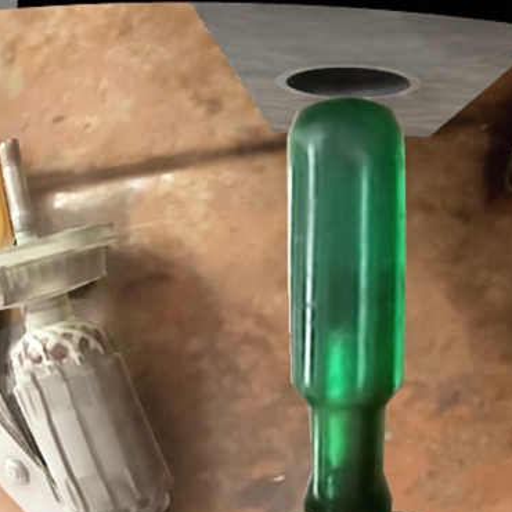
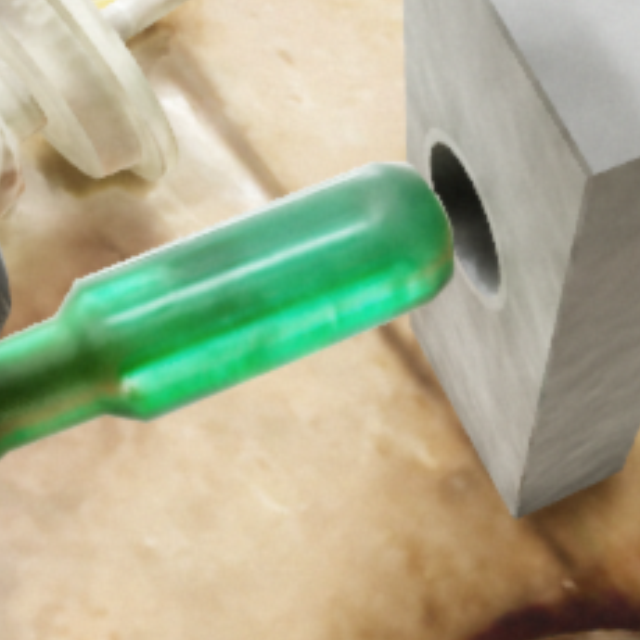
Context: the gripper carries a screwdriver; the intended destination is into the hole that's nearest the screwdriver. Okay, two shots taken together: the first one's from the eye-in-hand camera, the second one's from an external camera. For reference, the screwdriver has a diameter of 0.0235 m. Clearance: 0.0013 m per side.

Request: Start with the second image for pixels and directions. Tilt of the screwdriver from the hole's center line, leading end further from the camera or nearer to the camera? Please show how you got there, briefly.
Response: If it were straight, the screwdriver would be seen about 75° from end-on
It's seen about 72° from end-on
Its back end leans 75 - 72 = 3° nearer to the camera, so its leading end points further from the camera
So: further

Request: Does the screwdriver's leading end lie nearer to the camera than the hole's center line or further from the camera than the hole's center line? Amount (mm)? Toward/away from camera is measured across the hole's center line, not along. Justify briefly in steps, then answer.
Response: The second image: leading end at (441, 217), hole at (464, 222)
The first image: leading end at (345, 99), hole at (348, 83)
Let g be the gap along the axis, d the offset away from the second image's camera, and s the offset downward in the second image
s ≈ -2.0 mm
In the second image it looks 3.3 mm out along the axis: 0.96 g + 0.28 d = 3.3
In the first image it looks -0.5 mm across the axis (right is positive): -0.54 d + 0.84 s = -0.5
Solving: g = 4.1 mm, d = -2.2 mm
So: nearer, 2.2 mm

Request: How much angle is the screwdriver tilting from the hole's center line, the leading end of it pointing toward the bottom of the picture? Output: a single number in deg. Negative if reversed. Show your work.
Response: Leading end at (441, 217)
50 mm back along its center line: (155, 333)
If it were straight, that would be at (153, 329)
The difference has a component of 4.0 px toward the bottom of the picture
At about 6.87 px/mm, that's 4.0 / 6.87 = 0.6 mm
Its back end leans asin(0.6 / 50) = 1° that way, so its leading end points toward the top of the picture
So: -1
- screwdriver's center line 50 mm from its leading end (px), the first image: (346, 346)
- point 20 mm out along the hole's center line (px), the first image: (346, 178)
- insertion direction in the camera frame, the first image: [0.03, -1.00, 0.03]
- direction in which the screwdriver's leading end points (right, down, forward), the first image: [0.00, -1.00, 0.06]
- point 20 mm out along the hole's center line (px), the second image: (355, 264)
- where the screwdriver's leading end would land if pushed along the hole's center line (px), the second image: (463, 209)
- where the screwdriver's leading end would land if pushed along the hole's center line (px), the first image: (345, 80)

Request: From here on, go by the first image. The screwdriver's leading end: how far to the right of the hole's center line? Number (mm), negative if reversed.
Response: -0.6
